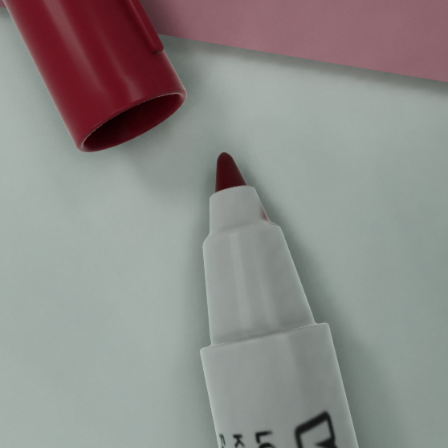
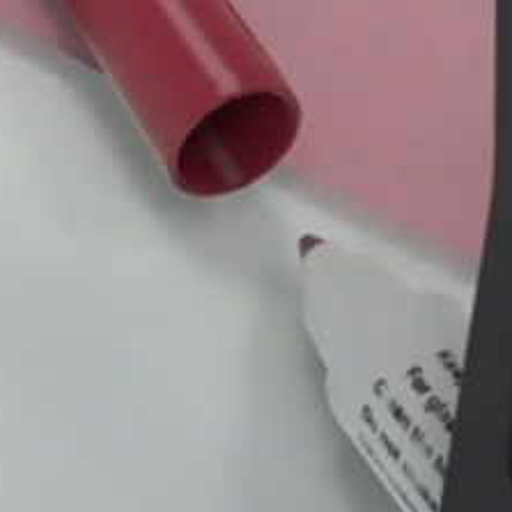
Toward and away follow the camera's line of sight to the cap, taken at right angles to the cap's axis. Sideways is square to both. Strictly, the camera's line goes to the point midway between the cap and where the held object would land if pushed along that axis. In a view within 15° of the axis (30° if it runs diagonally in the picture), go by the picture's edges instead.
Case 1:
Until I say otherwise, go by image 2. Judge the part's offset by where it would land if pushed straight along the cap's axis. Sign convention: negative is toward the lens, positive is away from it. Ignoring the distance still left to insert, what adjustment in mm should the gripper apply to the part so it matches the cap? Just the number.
-9.8

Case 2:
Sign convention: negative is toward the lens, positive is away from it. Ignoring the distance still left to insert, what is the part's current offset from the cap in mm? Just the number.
9.8

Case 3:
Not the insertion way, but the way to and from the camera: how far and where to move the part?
9.8 mm closer to the camera

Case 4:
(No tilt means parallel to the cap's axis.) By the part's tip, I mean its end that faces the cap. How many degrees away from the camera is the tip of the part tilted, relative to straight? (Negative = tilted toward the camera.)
19°

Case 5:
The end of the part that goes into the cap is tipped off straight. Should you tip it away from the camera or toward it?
toward
